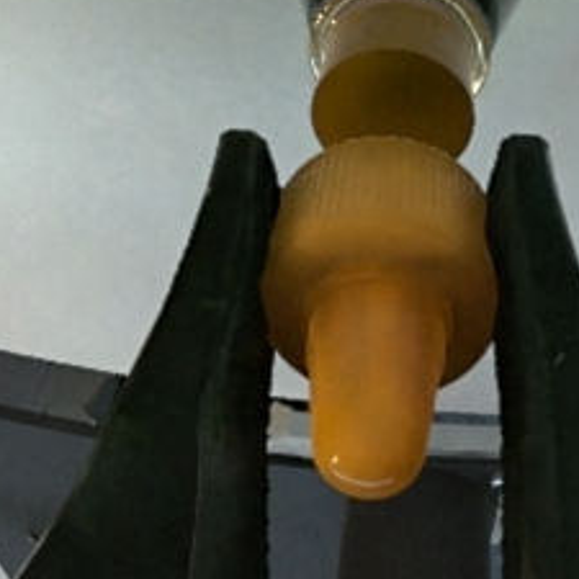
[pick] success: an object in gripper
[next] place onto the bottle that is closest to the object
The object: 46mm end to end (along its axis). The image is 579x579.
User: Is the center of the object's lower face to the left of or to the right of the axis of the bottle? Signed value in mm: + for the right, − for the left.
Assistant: 0.5
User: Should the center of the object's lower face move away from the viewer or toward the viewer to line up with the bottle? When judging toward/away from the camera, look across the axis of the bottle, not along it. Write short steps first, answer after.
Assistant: Leading end at (384, 232), bottle at (392, 119)
Gap along the axis ≈ 18.7 mm
Pushed straight on, it lands at (392, 151)
Its miss has a component of 31.7 px away from the viewer
Scale that way ≈ 5.17 px/mm
Offset = 31.7 / 5.17 = 6.1 mm
Answer: Toward
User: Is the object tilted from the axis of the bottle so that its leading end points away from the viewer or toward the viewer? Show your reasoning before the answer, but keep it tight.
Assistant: If it were straight, the object would be seen about 43° from end-on
It's seen about 33° from end-on
Its rear end leans 43 - 33 = 10° toward the viewer, so its leading end points away from the viewer
Answer: Away
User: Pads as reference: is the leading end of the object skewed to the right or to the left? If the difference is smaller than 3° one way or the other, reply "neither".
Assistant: neither
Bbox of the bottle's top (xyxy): [309, 48, 475, 183]
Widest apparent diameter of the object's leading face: 221 px
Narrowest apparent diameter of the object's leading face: 182 px
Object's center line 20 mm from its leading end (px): (377, 321)
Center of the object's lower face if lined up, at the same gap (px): (384, 199)
